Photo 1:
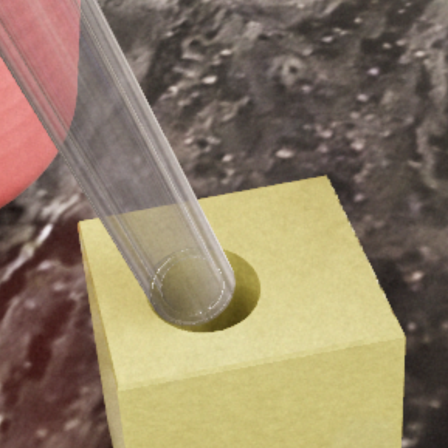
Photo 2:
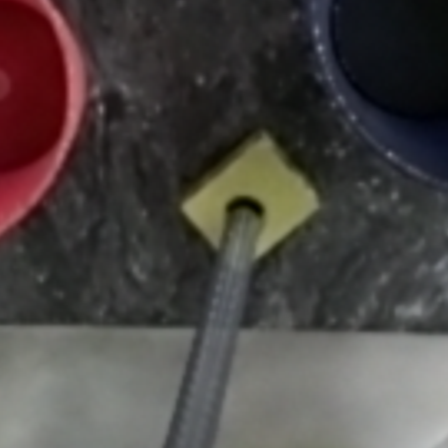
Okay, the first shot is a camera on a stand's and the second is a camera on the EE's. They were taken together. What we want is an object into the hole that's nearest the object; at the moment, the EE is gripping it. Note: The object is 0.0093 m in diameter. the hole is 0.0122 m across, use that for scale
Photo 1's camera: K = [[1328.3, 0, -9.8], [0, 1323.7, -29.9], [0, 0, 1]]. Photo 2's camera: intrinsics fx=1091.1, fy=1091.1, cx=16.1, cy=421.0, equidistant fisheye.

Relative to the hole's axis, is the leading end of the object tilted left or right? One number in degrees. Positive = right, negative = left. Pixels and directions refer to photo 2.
+4
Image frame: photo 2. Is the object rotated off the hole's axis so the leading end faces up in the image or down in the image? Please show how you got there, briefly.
Leading end at (242, 224)
50 mm back along its center line: (220, 317)
If it were straight, that would be at (240, 256)
The difference has a component of 64.2 px down in the image
At about 4.34 px/mm, that's 64.2 / 4.34 = 14.8 mm
Its back end leans asin(14.8 / 50) = 17° that way, so its leading end points up in the image
Final answer: Up
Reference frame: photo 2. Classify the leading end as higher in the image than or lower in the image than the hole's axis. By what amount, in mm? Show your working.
Leading end at (242, 224), hole at (244, 218)
Gap along the axis ≈ 1.5 mm
Pushed straight in, it lands at (242, 223)
Its miss has a component of 5.4 px down in the image
Scale that way ≈ 3.68 px/mm
Offset = 5.4 / 3.68 = 1.5 mm
Final answer: 1.5 mm lower
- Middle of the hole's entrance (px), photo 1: (202, 288)
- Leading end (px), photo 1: (191, 286)
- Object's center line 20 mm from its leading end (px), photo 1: (134, 183)
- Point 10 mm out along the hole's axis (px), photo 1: (196, 220)
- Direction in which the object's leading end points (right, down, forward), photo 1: [0.37, 0.65, 0.66]
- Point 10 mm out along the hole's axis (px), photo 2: (243, 223)
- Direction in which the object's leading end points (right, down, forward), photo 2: [0.27, -0.58, 0.77]
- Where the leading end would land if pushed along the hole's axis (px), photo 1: (192, 296)
